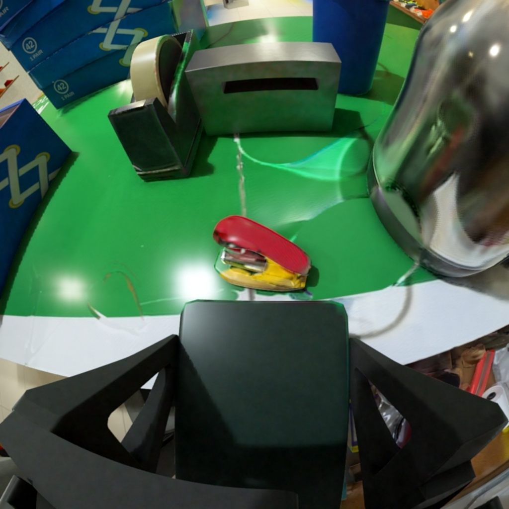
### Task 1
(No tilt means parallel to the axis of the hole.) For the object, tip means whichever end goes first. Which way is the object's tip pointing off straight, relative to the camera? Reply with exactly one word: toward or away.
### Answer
away

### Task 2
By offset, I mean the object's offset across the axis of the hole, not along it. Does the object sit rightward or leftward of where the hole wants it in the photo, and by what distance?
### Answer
Leftward, 2.9 mm

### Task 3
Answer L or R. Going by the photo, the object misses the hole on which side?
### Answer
L

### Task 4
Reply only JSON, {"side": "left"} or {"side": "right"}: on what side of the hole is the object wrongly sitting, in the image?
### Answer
{"side": "left"}
